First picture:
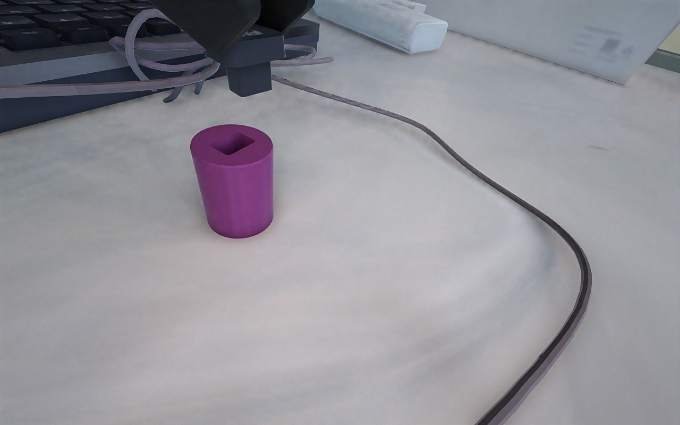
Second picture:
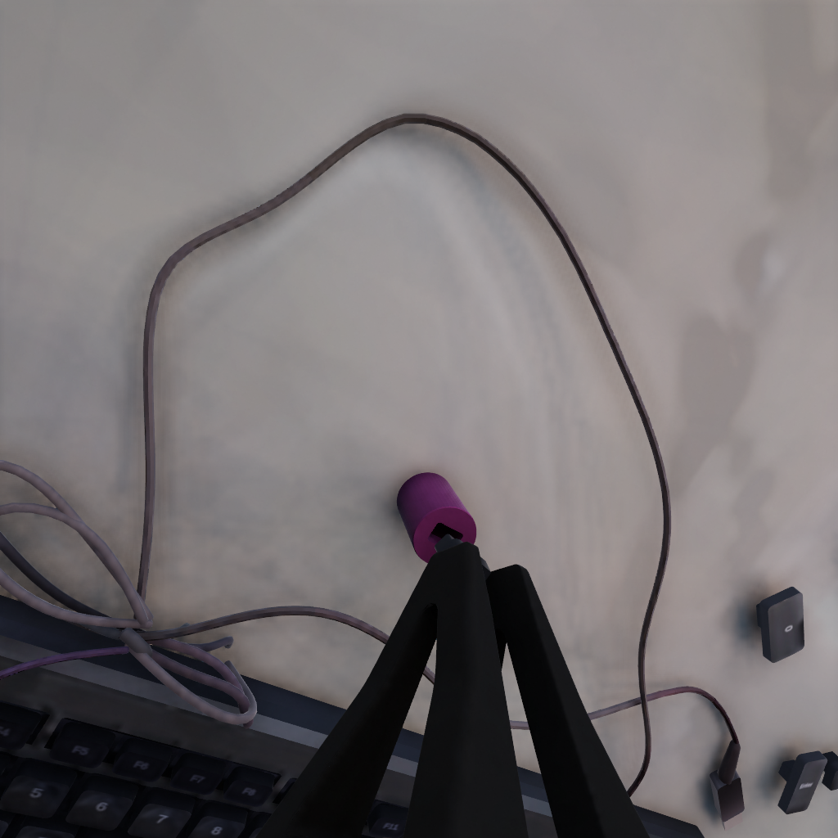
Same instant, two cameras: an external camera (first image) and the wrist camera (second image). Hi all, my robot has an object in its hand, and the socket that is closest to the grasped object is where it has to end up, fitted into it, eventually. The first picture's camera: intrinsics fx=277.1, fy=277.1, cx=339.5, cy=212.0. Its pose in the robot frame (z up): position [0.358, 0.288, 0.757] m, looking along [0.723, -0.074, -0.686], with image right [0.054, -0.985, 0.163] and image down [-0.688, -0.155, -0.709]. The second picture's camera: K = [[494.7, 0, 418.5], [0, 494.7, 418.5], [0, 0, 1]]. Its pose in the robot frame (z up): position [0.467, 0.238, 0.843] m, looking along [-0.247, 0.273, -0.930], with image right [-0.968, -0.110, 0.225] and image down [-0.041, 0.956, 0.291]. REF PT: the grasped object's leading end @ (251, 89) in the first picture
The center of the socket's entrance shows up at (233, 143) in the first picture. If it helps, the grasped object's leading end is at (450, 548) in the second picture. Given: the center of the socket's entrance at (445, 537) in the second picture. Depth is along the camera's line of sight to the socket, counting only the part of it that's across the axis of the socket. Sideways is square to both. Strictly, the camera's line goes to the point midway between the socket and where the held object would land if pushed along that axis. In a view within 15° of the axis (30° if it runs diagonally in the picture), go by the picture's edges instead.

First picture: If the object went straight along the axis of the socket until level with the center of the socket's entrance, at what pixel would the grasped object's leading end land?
(254, 140)
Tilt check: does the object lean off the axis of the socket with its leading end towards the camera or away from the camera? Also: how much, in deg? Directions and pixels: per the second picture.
towards, 3°
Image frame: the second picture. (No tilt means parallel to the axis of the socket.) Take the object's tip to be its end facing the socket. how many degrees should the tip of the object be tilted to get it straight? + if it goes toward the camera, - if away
-3°
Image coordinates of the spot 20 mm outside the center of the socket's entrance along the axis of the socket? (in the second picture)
(466, 576)
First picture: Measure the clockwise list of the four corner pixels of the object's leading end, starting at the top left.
(228, 88), (259, 81), (273, 89), (241, 97)
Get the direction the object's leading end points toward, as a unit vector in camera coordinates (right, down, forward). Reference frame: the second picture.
[-0.24, -0.34, 0.91]
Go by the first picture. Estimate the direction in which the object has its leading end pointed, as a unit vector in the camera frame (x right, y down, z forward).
[-0.11, 0.70, 0.71]
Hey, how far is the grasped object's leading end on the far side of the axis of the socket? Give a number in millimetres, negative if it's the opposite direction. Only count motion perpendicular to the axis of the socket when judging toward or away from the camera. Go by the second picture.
-5
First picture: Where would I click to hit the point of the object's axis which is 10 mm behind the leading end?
(245, 40)
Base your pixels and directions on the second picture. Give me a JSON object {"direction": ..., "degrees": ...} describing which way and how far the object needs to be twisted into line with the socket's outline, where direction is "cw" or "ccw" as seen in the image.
{"direction": "ccw", "degrees": 12}
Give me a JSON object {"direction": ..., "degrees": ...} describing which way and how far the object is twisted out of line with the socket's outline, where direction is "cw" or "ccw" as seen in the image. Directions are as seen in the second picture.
{"direction": "cw", "degrees": 12}
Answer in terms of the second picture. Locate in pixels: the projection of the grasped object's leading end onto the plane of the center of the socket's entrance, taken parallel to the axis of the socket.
(437, 523)
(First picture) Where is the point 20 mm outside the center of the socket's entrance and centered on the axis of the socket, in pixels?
(223, 58)
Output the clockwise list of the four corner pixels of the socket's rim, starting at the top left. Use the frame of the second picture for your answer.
(438, 521), (464, 534), (452, 552), (426, 539)
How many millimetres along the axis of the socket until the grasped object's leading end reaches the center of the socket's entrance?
14 mm
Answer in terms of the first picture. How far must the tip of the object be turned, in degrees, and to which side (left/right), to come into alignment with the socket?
3 degrees, left
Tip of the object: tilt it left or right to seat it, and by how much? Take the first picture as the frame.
Left by 3°
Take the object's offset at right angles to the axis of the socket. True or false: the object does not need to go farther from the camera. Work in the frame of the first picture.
True
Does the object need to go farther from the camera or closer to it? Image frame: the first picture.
Closer to the camera, by 1 mm.
